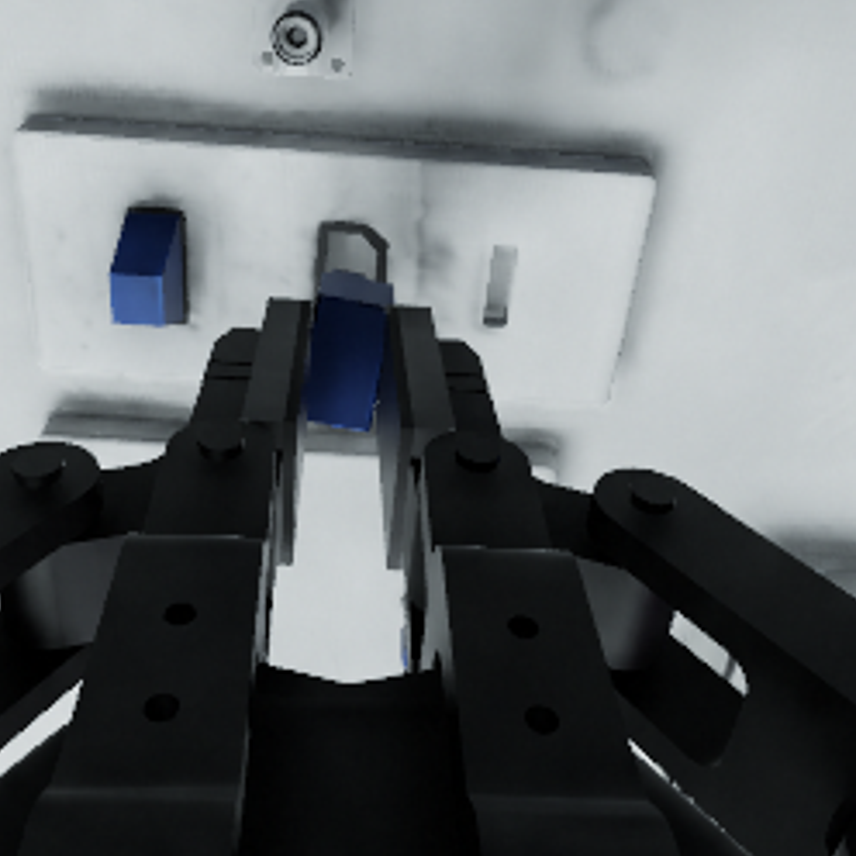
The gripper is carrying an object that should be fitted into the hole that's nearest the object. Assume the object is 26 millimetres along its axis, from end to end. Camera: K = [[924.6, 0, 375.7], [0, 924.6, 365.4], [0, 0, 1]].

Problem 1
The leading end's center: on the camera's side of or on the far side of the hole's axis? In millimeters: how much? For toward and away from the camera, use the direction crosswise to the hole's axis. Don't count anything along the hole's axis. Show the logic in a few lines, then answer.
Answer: Leading end at [348, 318], hole at [350, 278]
Gap along the axis ≈ 12.8 mm
Pushed straight in, it lands at [350, 289]
Its miss has a component of 11.1 px away from the camera
Scale that way ≈ 4.78 px/mm
Offset = 11.1 / 4.78 = 2.3 mm
Answer: far side, 2.3 mm
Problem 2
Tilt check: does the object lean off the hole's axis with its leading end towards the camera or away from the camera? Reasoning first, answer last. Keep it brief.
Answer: If it were straight, the object would be seen about 26° from end-on
It's seen about 17° from end-on
Its rear end leans 26 - 17 = 9° towards the camera, so its leading end points away from the camera
Answer: away
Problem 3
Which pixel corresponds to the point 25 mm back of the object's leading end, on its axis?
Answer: [344, 364]
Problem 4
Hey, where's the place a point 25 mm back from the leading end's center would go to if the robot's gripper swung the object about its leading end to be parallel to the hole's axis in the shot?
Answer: [342, 388]
